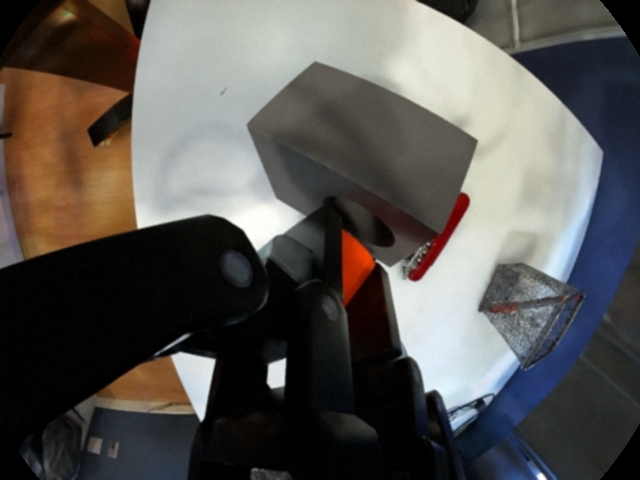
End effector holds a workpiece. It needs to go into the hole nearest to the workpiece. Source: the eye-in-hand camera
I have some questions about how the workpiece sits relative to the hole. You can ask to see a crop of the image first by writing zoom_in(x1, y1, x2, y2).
zoom_in(290, 170, 450, 330)
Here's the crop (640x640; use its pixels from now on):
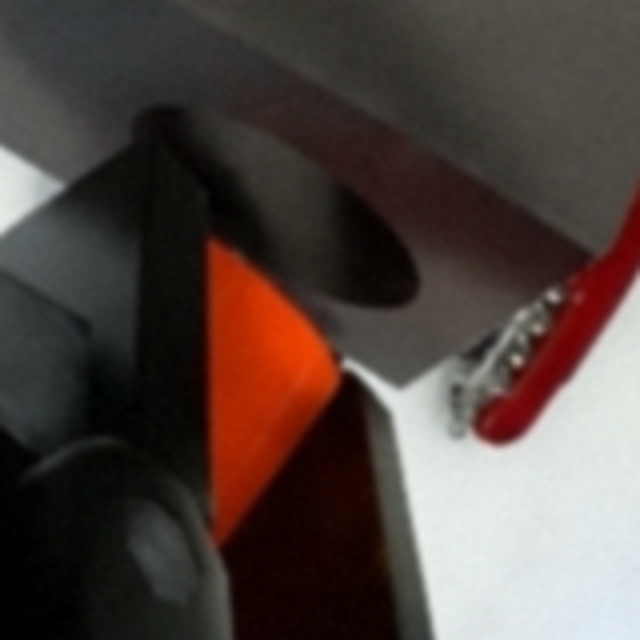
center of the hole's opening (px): (271, 213)
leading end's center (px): (216, 300)
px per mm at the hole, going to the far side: 4.1
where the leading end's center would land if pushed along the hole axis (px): (252, 244)
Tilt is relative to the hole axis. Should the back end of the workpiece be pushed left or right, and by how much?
Right, 5°
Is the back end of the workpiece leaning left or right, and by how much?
Left, 5°
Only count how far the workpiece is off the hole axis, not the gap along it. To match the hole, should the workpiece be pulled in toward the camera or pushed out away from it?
Pulled in
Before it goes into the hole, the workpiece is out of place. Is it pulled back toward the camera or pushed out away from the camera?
Pushed out
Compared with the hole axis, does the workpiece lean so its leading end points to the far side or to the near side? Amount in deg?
2 deg to the far side
